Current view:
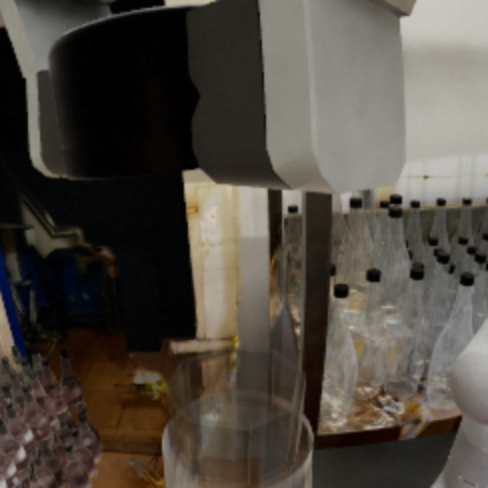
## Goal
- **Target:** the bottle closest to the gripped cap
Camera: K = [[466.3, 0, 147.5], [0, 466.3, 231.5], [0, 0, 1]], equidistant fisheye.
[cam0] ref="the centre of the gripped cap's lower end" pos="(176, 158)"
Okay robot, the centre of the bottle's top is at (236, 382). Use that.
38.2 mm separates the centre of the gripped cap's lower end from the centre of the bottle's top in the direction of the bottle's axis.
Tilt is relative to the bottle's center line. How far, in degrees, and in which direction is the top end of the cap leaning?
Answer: 2° to the left
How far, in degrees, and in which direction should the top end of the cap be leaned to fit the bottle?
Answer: 2° to the right
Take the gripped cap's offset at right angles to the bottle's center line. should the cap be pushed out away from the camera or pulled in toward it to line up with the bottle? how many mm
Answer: pushed out away from the camera, 1.9 mm
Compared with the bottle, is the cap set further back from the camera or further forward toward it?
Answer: Further forward
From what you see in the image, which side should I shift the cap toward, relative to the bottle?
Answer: The right
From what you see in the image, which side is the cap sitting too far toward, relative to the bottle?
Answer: The left
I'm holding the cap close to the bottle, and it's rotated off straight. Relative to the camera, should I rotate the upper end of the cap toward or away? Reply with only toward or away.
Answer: toward
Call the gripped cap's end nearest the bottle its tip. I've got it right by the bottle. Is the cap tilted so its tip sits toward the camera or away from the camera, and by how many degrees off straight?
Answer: Tip toward the camera, 4°
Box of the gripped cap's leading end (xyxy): [66, 144, 287, 180]
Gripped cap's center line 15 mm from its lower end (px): (160, 48)
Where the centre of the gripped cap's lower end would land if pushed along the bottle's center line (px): (196, 392)
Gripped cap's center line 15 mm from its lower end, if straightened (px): (164, 47)
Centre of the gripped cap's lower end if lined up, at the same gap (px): (224, 152)
